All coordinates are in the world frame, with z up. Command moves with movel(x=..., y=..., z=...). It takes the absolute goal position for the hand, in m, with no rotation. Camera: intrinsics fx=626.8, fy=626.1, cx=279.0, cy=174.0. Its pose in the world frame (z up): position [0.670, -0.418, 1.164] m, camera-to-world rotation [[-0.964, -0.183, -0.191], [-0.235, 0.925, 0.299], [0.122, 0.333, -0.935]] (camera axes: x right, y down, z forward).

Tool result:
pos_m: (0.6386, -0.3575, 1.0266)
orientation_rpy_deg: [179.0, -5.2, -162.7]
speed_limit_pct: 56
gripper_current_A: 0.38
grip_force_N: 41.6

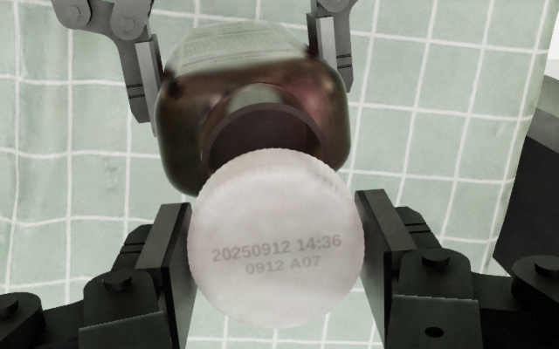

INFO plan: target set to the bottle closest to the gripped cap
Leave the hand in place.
movel(x=0.6386, y=-0.3575, z=1.0266)
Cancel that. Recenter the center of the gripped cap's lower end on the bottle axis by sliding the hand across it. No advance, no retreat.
movel(x=0.6418, y=-0.3684, z=1.0266)
